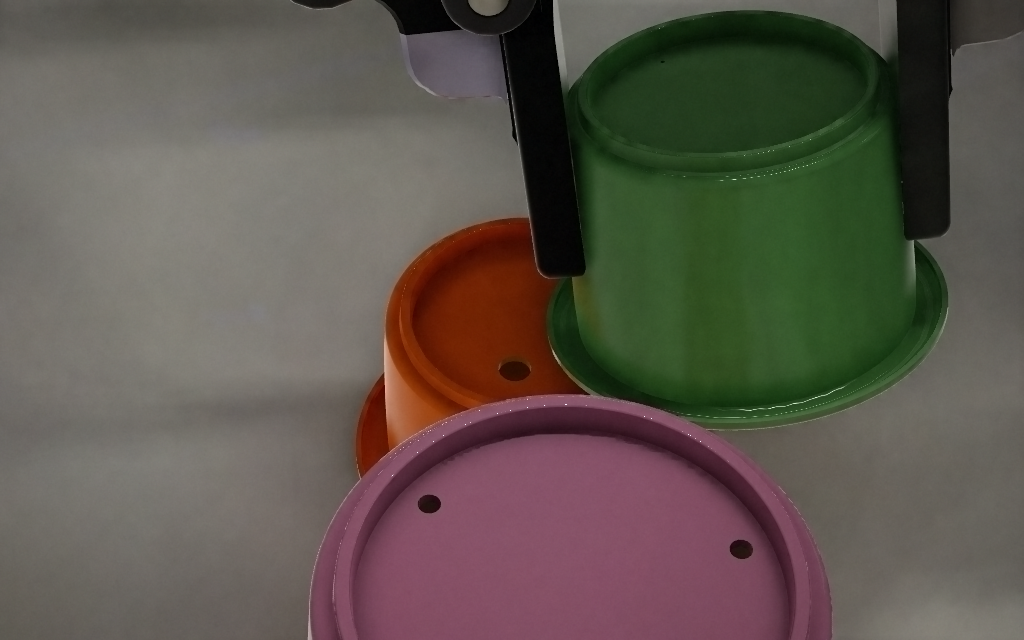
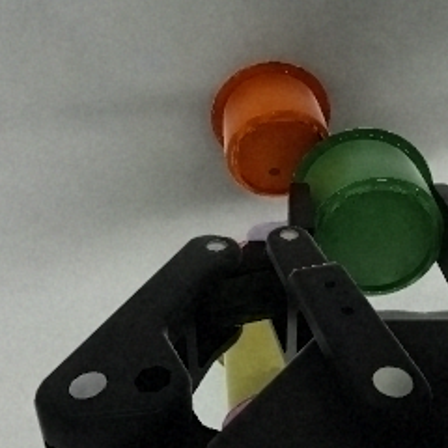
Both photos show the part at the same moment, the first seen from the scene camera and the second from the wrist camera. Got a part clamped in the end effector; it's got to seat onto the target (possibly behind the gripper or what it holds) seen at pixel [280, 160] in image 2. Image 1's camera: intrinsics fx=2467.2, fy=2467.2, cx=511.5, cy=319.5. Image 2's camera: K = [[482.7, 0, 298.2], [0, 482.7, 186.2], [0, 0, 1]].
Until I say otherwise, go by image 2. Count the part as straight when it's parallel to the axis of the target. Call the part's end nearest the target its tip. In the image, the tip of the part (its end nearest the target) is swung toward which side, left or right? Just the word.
right
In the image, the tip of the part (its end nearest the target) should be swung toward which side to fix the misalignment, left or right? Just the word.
left
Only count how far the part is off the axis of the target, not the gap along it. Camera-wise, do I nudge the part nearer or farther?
nearer
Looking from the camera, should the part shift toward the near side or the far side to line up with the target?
Near side
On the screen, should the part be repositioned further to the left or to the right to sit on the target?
It should be repositioned further to the left.
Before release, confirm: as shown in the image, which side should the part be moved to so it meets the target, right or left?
Left
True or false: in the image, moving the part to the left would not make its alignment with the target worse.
True
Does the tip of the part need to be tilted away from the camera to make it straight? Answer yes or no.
no
